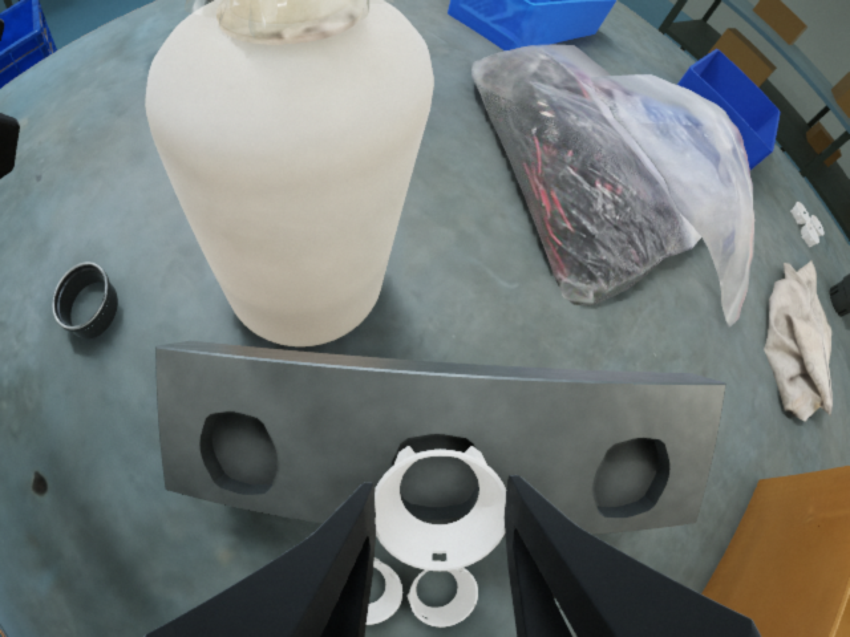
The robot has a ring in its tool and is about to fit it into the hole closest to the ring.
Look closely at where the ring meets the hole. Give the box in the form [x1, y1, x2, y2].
[340, 320, 570, 550]
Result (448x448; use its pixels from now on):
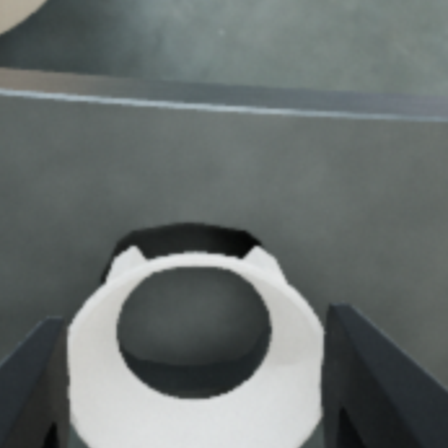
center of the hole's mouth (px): [188, 310]
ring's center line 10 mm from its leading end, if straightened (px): [194, 361]

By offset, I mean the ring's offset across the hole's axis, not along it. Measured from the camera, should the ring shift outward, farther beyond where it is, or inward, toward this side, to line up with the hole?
Outward

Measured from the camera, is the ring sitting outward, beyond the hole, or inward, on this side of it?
Inward
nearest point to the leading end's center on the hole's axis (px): [188, 362]
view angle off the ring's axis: 24°
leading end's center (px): [194, 333]
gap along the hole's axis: 21.5 mm
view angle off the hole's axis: 24°
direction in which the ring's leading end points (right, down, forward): [0.02, -0.01, 1.00]
